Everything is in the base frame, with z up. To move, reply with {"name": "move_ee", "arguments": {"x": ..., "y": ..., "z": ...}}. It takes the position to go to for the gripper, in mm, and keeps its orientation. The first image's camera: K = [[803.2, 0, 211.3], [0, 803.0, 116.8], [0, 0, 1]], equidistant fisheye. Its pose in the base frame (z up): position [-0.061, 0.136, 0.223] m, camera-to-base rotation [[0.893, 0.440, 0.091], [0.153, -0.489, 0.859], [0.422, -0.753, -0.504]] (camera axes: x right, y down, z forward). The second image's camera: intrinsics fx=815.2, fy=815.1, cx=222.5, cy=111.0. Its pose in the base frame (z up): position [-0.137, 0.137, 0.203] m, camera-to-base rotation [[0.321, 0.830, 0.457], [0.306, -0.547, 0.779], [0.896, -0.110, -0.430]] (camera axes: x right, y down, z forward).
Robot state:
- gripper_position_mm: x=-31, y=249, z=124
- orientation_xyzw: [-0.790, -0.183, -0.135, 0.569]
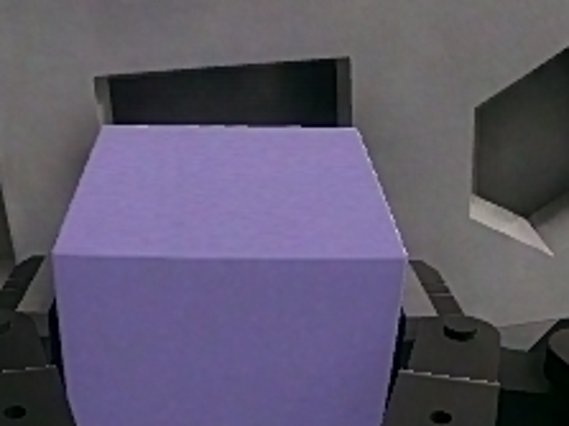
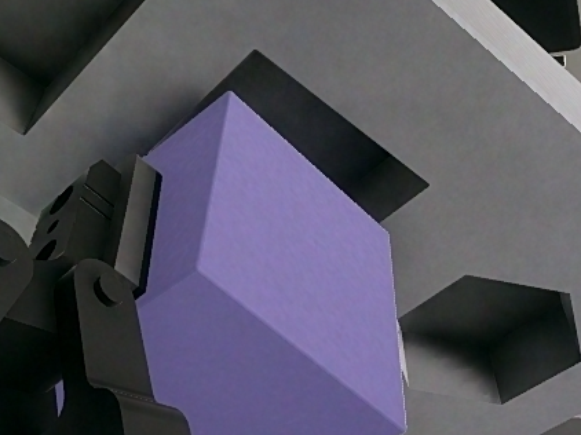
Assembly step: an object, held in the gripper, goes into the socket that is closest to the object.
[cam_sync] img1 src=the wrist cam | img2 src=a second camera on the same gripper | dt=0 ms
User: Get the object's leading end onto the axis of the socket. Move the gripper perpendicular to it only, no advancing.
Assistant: {"name": "move_ee", "arguments": {"x": -35, "y": 251, "z": 133}}
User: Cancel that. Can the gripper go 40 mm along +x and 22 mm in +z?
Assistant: {"name": "move_ee", "arguments": {"x": 9, "y": 249, "z": 146}}
